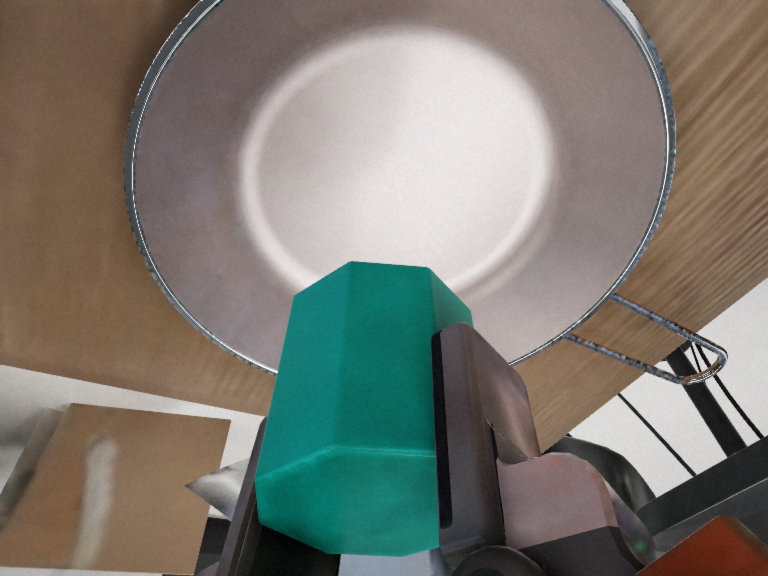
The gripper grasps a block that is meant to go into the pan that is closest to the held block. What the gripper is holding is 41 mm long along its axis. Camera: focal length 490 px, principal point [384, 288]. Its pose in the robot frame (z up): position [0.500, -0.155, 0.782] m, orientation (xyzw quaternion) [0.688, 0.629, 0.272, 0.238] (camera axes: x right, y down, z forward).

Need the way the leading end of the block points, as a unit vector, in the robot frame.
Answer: [0.02, 0.08, -1.00]
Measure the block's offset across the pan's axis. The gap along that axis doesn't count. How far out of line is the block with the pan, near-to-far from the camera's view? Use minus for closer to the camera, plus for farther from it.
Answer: +1.4 mm
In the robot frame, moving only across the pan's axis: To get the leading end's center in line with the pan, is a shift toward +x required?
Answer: no
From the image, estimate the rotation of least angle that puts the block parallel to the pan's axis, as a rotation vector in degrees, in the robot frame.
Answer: [-5, 1, 0]
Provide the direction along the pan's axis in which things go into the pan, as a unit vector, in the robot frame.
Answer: [0.00, 0.00, -1.00]
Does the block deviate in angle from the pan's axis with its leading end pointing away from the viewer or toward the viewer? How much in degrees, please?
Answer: away, 1°
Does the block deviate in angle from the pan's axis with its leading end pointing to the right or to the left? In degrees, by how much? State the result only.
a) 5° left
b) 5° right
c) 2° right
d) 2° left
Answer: b
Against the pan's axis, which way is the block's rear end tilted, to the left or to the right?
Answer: left
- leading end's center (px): [379, 327]
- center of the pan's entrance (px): [404, 239]
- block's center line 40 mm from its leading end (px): [376, 507]
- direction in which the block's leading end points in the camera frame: [0.01, -0.66, 0.75]
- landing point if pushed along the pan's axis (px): [372, 247]
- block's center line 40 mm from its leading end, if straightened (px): [396, 508]
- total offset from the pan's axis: 8.8 mm
